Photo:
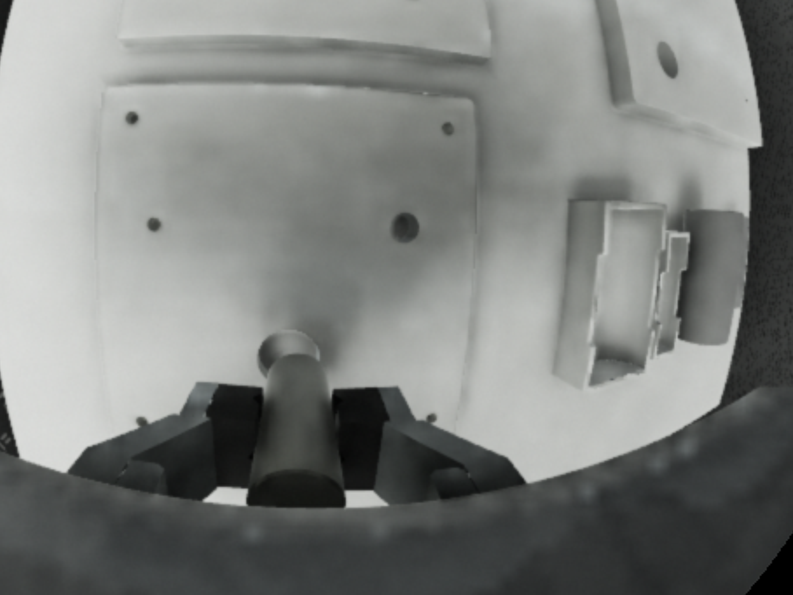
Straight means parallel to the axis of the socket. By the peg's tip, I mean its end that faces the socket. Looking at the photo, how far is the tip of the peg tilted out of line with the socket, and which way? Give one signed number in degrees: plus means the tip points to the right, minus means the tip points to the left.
5°

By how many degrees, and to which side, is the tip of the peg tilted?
5° to the right

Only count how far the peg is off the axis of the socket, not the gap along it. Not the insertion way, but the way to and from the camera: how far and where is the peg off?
3.8 mm too far from the camera

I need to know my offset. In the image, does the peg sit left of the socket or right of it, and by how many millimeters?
Right of it, 1.6 mm
